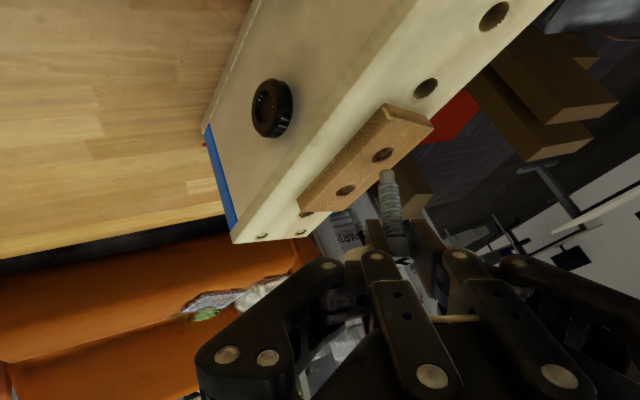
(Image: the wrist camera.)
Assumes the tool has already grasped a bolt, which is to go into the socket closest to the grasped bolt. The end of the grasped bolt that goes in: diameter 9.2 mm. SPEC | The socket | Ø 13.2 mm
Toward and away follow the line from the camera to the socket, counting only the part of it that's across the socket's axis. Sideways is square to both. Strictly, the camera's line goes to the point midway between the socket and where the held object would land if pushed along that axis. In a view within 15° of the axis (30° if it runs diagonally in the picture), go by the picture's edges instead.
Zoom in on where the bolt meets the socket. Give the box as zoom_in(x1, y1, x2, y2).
zoom_in(330, 110, 450, 230)
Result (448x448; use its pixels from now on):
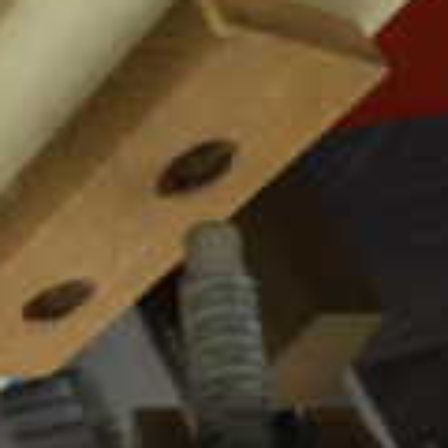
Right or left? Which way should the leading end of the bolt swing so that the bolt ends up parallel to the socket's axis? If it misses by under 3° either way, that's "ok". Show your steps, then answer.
Leading end at (210, 234)
30 mm back along its center line: (231, 414)
If it were straight, that would be at (304, 403)
The difference has a component of 67.7 px left
At about 7.24 px/mm, that's 67.7 / 7.24 = 9.4 mm
Its rear end leans asin(9.4 / 30) = 18° that way, so its leading end points right
Answer: left
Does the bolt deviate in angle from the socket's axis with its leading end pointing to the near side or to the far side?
far side
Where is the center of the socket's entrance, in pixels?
(197, 169)
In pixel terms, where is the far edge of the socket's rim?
(205, 185)
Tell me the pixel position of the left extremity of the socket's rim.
(159, 190)
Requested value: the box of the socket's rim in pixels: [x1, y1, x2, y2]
[157, 141, 235, 195]
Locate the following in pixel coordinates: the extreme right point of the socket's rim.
(235, 147)
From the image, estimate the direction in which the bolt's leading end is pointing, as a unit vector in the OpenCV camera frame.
[0.00, -0.88, 0.47]
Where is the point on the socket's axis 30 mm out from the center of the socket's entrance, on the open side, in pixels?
(287, 330)
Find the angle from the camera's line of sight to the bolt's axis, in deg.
58°
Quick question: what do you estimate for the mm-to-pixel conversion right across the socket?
6.6
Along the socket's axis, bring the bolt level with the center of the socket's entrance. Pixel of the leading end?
(179, 178)
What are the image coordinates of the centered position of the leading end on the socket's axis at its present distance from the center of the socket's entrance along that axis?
(228, 225)
